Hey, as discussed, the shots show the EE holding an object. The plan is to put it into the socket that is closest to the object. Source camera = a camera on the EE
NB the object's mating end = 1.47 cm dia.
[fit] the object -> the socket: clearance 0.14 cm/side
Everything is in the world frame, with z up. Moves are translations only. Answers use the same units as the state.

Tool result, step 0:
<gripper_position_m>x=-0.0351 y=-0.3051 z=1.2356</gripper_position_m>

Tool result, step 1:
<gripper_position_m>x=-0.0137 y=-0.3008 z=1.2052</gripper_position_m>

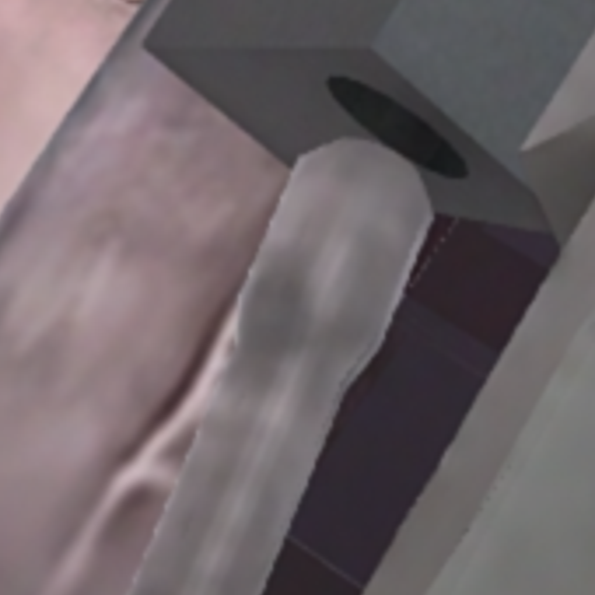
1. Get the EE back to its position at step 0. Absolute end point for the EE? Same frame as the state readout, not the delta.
x=-0.0351 y=-0.3051 z=1.2356
